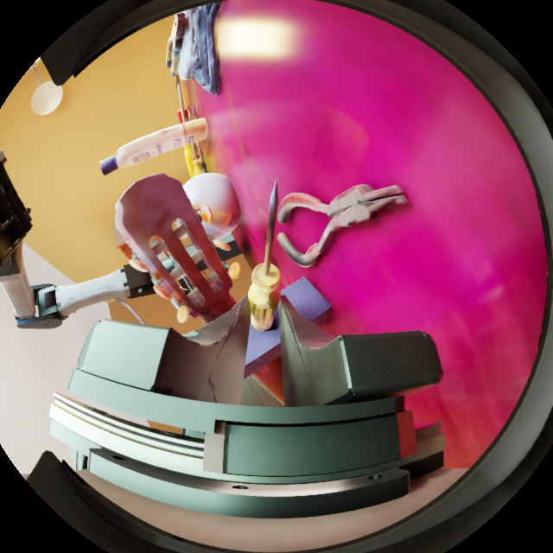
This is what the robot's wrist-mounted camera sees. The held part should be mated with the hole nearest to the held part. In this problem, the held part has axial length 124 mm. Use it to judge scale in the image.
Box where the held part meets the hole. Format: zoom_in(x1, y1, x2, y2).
zoom_in(220, 260, 320, 360)
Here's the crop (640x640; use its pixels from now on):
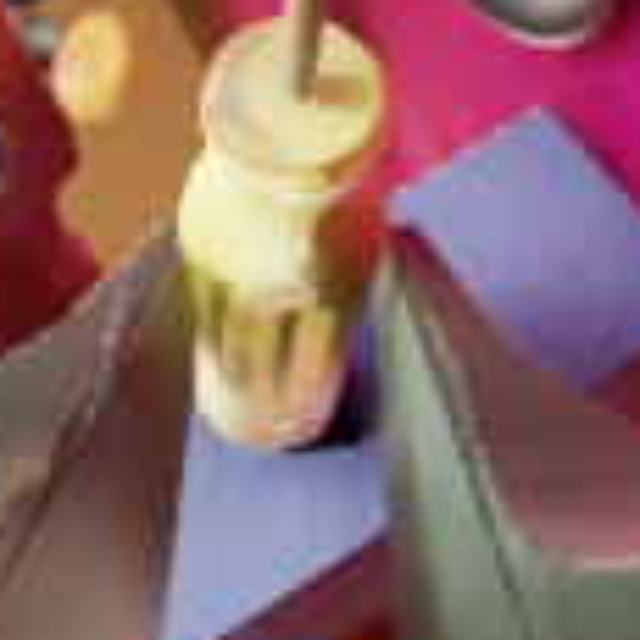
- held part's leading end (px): (268, 388)
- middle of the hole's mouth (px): (313, 377)
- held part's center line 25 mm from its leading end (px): (276, 303)
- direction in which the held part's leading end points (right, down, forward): [-0.09, 0.54, 0.83]
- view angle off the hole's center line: 24°
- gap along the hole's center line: 2 mm
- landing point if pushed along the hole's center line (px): (268, 393)
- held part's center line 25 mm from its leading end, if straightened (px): (256, 294)
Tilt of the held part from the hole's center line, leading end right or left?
left
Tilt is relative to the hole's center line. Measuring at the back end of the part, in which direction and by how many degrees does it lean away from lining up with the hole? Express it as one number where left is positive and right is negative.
-5°
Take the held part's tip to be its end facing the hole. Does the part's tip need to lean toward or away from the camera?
It needs to lean toward the camera.
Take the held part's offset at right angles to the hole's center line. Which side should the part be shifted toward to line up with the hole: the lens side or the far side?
the far side
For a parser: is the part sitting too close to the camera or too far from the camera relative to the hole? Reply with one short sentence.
It is too close to the camera.
